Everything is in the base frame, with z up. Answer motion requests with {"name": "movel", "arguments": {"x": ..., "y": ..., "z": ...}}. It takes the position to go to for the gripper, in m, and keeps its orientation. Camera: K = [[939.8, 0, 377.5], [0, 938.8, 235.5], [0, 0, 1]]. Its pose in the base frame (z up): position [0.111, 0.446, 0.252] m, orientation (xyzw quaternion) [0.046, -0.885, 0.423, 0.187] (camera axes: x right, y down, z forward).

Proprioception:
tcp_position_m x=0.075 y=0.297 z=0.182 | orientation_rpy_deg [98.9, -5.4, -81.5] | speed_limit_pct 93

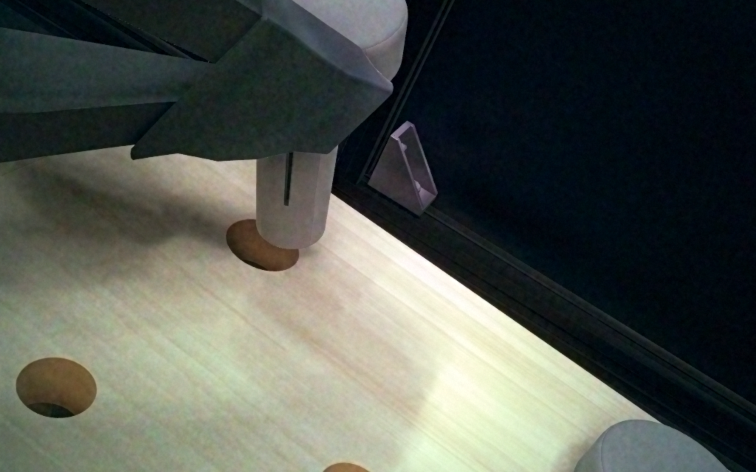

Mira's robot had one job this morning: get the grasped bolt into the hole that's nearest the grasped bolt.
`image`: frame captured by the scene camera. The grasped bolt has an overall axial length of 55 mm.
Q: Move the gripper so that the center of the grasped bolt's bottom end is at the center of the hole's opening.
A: {"name": "movel", "arguments": {"x": 0.079, "y": 0.297, "z": 0.175}}

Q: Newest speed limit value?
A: 93%
